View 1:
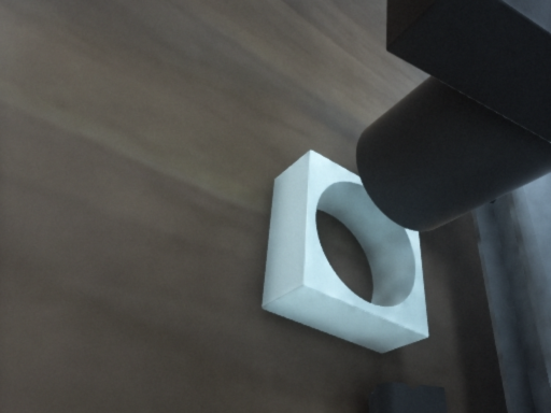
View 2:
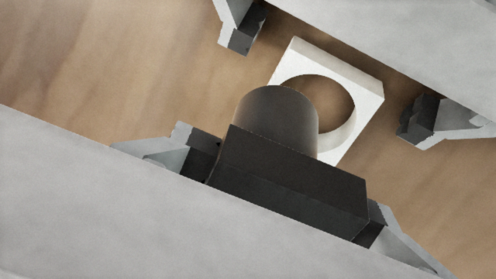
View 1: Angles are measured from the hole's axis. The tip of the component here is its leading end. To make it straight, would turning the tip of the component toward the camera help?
Yes
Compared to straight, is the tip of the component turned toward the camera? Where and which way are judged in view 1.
No
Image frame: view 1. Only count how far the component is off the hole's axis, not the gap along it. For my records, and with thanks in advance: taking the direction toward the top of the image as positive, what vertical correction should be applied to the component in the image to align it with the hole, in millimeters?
-11.3 mm
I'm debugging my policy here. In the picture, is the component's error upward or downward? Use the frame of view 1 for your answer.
Upward
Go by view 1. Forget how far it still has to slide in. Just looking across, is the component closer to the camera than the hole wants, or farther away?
farther away
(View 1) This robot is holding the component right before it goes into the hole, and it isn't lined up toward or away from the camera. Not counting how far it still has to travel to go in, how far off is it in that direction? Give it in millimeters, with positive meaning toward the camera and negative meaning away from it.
-9.2 mm
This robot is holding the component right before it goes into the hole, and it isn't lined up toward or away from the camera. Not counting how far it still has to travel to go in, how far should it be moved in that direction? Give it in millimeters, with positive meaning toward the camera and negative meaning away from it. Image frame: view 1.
+9.2 mm
